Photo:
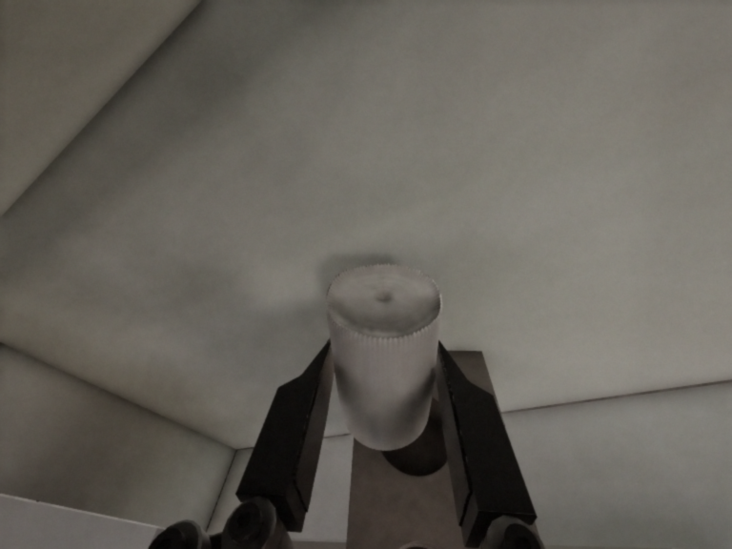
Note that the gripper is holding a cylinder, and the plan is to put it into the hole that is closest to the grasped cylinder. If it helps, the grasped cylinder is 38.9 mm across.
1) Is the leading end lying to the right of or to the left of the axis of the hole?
Left
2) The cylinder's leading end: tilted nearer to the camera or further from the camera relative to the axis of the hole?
Nearer
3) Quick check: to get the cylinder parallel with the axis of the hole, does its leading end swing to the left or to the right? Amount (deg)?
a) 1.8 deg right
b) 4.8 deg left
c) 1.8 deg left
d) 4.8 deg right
c
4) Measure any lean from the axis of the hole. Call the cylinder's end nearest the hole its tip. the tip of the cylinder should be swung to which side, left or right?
left
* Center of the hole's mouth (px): (413, 428)
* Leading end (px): (384, 405)
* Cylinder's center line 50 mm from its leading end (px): (383, 323)
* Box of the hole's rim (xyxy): [375, 389, 453, 476]
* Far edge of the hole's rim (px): (416, 390)
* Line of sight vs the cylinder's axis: 29.9 deg
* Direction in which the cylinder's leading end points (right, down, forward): [0.05, 0.82, 0.57]
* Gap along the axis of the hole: 25.8 mm
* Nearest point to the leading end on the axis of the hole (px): (418, 405)
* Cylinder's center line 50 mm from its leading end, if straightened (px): (385, 336)
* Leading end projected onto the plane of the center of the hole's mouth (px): (384, 427)
